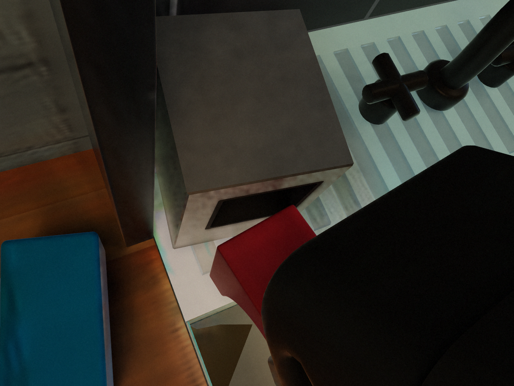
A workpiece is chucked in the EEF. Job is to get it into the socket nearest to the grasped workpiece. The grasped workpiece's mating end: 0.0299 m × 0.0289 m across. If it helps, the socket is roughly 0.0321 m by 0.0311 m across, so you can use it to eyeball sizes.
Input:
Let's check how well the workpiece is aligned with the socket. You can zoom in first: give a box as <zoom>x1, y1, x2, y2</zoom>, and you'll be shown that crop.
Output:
<zoom>150, 90, 420, 360</zoom>
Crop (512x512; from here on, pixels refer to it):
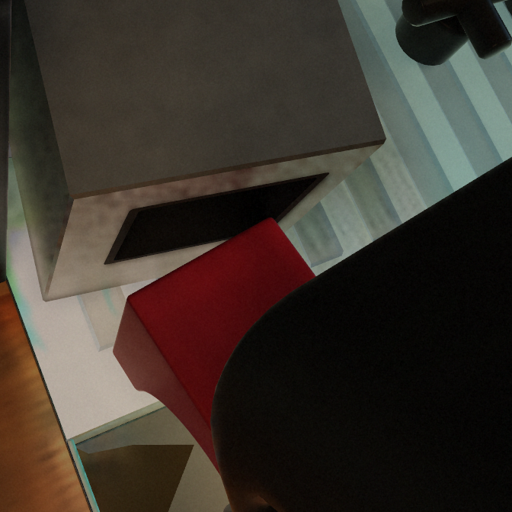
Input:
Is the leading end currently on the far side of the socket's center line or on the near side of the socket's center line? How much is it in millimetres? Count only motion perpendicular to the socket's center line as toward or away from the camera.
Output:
1 mm to the far side
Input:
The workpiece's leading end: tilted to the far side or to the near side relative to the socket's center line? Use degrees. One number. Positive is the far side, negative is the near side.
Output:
3.6
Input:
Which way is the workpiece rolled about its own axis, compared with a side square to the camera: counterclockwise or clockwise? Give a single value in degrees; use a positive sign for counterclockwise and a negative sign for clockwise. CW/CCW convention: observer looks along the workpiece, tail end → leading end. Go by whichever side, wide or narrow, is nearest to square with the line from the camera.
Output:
-20.2
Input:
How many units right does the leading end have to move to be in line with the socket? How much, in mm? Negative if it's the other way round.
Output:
7
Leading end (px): [187, 285]
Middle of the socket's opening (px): [209, 221]
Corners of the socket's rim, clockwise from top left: [138, 210], [318, 177], [263, 230], [112, 261]
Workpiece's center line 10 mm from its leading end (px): [218, 330]
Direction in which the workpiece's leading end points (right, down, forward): [-0.56, -0.77, 0.31]
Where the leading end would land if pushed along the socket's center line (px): [173, 233]
